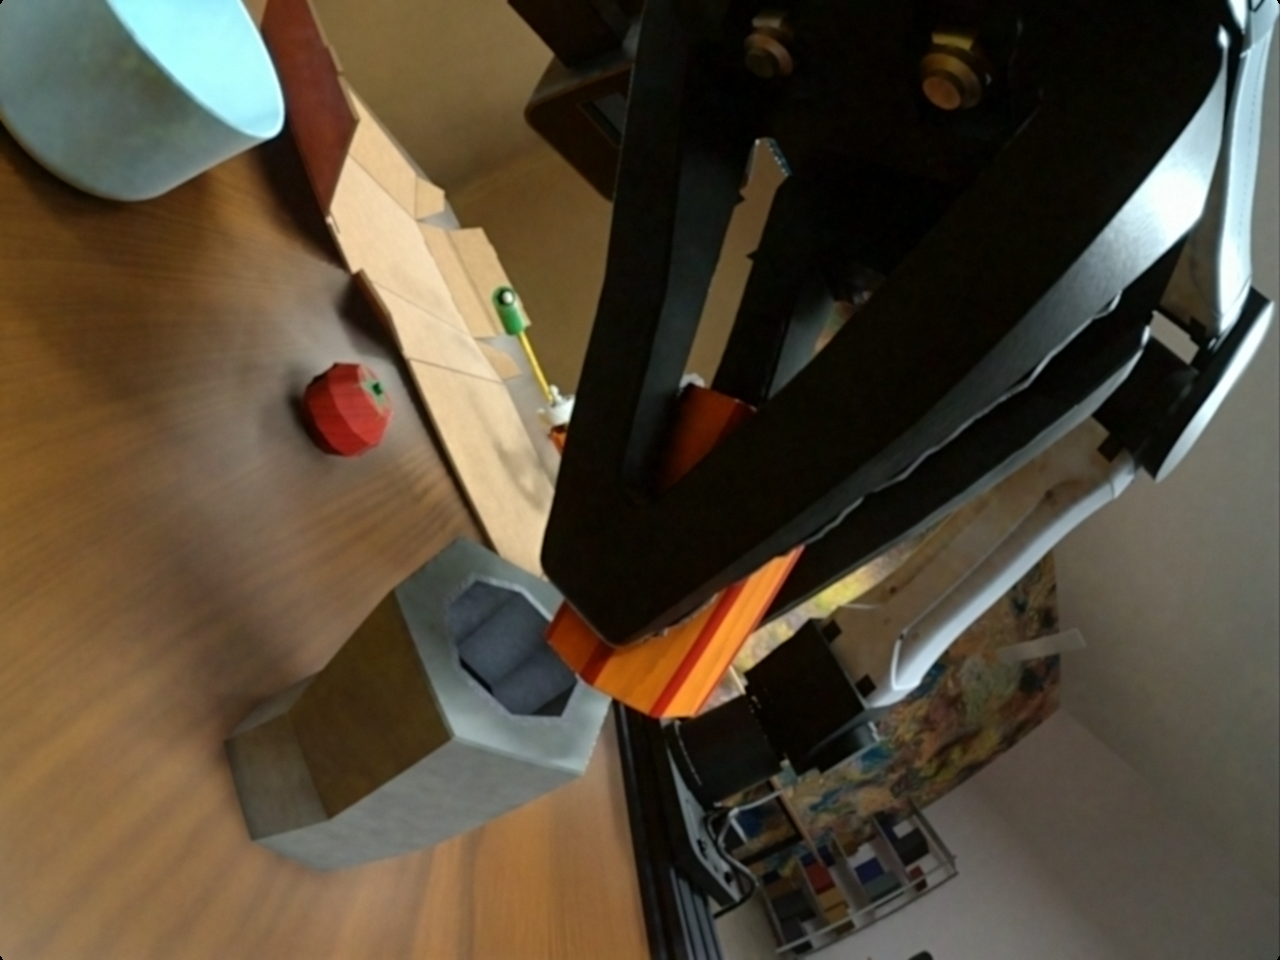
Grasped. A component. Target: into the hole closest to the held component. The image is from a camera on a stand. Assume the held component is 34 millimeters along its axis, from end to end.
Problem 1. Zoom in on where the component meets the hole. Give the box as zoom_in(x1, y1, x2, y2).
zoom_in(410, 530, 840, 960)
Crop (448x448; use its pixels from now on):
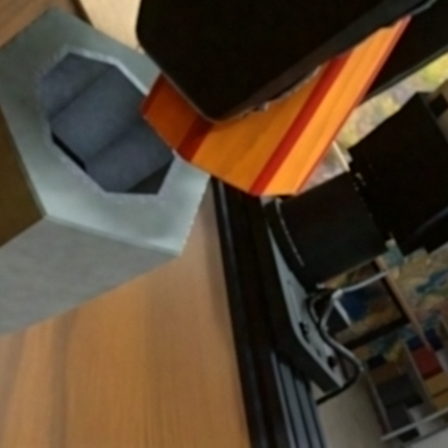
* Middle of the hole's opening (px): (111, 122)
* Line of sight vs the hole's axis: 51°
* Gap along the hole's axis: 15 mm
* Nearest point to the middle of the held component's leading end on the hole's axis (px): (183, 64)
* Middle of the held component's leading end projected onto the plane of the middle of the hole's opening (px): (140, 195)

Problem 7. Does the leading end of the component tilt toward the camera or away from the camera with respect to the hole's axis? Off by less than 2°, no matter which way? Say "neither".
Toward

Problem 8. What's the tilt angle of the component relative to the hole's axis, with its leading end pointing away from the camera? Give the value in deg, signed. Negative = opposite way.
-11

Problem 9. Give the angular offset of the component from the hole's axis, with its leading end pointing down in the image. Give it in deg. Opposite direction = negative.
21

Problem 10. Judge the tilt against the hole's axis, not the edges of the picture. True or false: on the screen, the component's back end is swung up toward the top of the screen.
True

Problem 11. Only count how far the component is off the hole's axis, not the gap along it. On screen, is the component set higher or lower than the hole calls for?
lower

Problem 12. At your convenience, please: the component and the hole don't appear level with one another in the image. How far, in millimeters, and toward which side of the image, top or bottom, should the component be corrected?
Toward the top, 11 mm

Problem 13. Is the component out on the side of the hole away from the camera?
No

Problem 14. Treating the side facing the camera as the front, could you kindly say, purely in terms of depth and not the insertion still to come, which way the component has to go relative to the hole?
Toward the back
